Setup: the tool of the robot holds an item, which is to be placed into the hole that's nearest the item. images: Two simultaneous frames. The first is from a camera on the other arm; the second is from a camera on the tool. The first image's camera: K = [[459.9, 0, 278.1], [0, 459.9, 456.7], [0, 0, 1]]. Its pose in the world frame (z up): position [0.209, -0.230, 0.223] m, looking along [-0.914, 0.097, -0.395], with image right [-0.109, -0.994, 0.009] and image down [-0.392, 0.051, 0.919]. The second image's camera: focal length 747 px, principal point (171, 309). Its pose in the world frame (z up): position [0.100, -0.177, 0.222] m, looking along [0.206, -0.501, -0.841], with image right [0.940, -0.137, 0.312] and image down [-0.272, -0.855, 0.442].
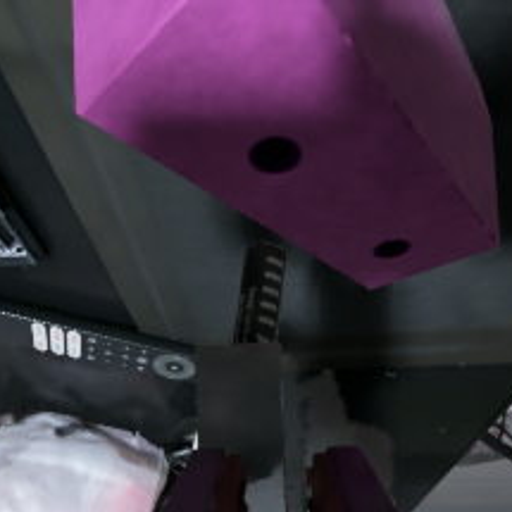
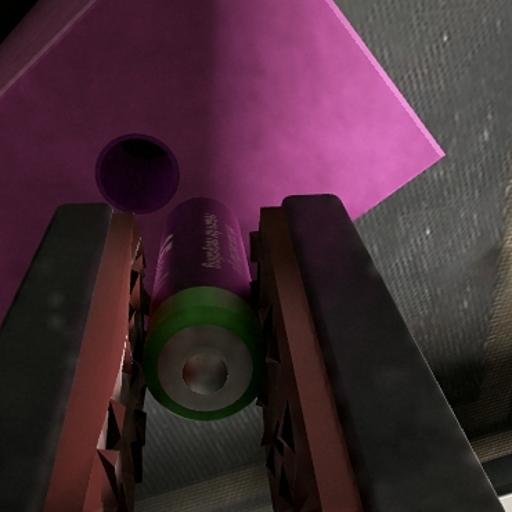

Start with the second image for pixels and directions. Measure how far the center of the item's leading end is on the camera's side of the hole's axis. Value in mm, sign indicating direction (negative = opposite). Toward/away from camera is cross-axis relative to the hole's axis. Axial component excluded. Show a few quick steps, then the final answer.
The second image: leading end at (201, 233), hole at (137, 175)
The first image: leading end at (266, 252), hole at (275, 156)
Let g be the gap along the axis, d the offset away from the second image's camera, and s the offset to the right in the second image
s ≈ 10.8 mm
In the second image it looks 5.6 mm out along the axis: 0.36 g + 0.93 d - 0.11 s = 5.6
In the first image it looks 19.1 mm out along the axis: 0.81 g + 0.11 d - 0.58 s = 19.1
Solving: g = 32.0 mm, d = -5.1 mm
So: 5.1
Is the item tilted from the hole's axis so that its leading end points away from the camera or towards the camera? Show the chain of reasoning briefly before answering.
Leading end at (201, 233)
30 mm back along its center line: (203, 311)
If it were straight, that would be at (199, 359)
The difference has a component of 45.7 px towards the camera
At about 8.57 px/mm, that's 45.7 / 8.57 = 5.3 mm
Its tail end leans asin(5.3 / 30) = 10° that way, so its leading end points away from the camera
So: Away
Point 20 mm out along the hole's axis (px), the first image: (278, 229)
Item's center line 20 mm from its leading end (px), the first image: (255, 333)
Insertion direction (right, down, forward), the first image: [-0.05, -1.00, 0.05]
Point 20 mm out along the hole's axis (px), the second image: (126, 221)
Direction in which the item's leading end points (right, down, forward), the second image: [0.03, -0.35, 0.94]
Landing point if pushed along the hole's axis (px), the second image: (202, 154)
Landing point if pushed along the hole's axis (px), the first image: (260, 123)
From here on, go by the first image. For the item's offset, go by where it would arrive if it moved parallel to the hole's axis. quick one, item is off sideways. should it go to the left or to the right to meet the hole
to the right
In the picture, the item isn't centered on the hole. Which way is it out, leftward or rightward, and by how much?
Leftward, 3.2 mm
